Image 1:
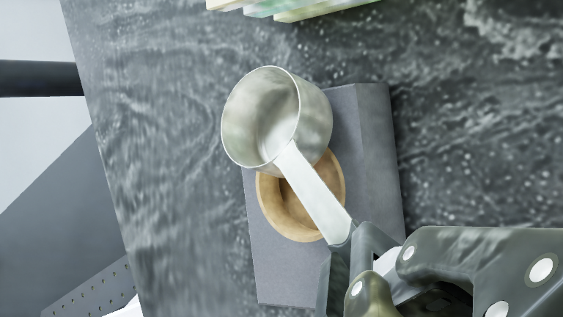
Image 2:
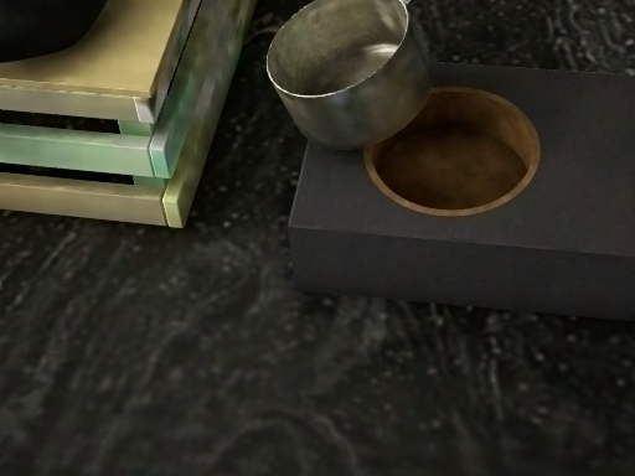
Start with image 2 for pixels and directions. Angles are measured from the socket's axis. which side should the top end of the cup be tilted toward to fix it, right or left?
right
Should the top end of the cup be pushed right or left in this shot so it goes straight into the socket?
Right.
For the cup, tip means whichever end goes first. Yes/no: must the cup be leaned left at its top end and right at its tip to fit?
no
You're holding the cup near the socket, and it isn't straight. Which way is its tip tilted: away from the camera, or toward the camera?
toward
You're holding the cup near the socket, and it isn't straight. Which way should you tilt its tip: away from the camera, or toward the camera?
away
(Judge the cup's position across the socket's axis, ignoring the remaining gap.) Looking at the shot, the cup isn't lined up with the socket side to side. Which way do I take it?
Right
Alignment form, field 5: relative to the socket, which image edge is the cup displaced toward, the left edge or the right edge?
Left edge
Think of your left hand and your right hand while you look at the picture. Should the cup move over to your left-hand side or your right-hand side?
It should move over to the right-hand side.
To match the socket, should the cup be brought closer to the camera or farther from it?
Closer
